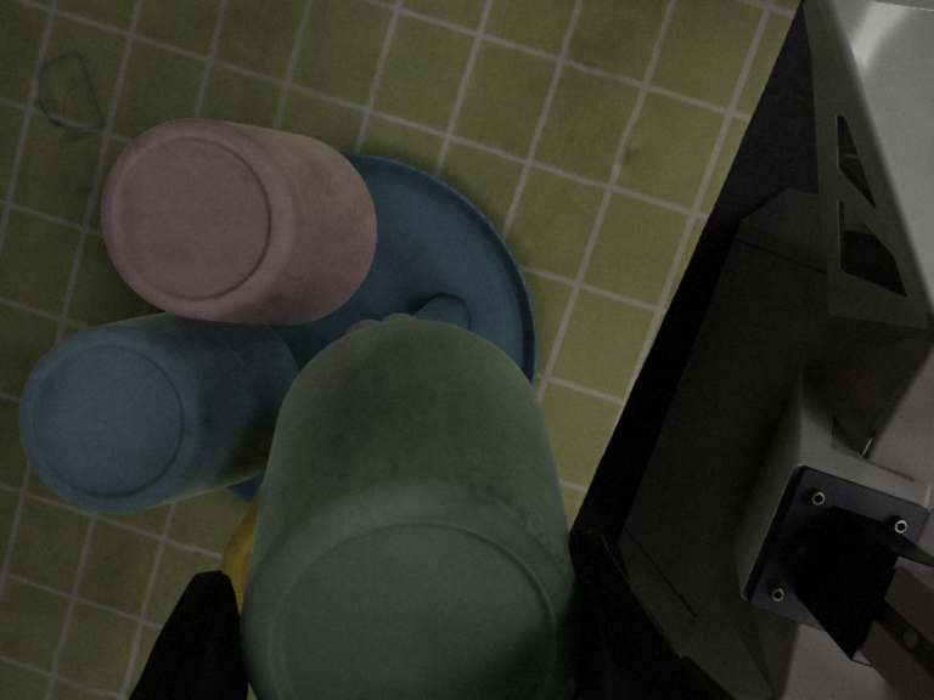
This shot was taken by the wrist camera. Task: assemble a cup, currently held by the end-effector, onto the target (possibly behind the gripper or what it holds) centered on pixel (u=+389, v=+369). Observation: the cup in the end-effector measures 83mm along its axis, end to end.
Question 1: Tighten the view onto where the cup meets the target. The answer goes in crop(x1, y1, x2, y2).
crop(170, 130, 740, 700)
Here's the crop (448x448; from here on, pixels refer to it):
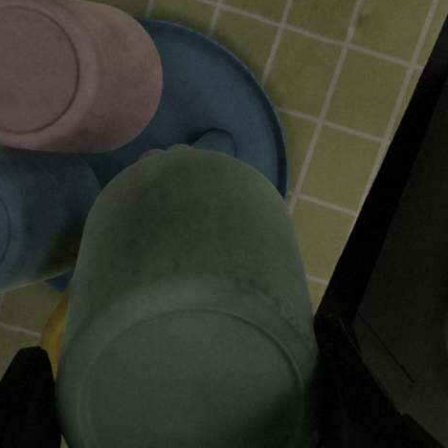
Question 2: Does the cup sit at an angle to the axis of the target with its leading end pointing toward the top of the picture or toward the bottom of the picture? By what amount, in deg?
7 degrees up
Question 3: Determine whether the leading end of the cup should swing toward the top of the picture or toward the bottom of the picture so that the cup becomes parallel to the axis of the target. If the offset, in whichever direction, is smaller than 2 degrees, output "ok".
down
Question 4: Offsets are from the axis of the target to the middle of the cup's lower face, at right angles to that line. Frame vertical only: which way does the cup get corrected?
Toward the top
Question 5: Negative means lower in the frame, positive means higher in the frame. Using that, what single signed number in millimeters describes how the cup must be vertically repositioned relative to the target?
+22 mm
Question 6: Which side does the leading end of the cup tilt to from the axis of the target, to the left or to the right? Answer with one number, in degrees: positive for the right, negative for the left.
-8
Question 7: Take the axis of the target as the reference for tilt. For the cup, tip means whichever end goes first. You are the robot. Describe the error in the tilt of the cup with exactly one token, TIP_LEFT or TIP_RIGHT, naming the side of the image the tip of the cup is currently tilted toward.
TIP_LEFT
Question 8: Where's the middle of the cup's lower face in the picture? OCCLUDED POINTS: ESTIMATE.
(191, 253)
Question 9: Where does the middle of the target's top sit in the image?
(172, 187)
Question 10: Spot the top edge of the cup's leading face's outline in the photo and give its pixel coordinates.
(189, 148)
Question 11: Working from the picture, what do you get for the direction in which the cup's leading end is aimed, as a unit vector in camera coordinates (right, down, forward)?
[-0.07, -0.25, 0.97]
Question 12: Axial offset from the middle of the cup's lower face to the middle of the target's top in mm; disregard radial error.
Hard to tell from nearly end-on: roughly 0 to 15 mm. A look from the side would settle it.
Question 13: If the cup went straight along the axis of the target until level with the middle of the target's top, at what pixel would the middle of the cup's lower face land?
(195, 244)
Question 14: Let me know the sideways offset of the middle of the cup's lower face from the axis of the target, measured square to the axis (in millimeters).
23
